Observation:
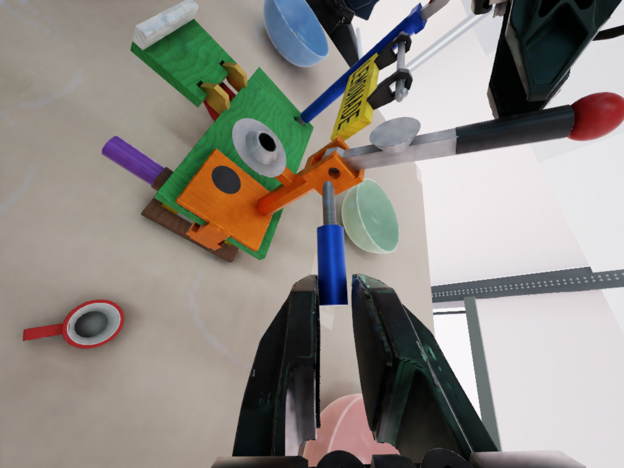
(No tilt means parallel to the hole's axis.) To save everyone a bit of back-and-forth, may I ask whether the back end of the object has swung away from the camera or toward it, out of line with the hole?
Away
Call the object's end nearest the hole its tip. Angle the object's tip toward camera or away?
away
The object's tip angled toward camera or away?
toward
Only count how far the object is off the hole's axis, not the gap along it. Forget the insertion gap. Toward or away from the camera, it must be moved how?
Away from the camera
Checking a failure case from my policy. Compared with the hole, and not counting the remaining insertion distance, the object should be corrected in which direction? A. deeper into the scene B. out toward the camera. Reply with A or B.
A
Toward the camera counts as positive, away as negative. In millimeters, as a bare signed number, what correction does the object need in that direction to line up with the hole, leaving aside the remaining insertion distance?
-8
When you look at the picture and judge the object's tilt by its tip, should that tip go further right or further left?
The tip should go further right.
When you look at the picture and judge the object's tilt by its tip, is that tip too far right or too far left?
The tip is too far left.
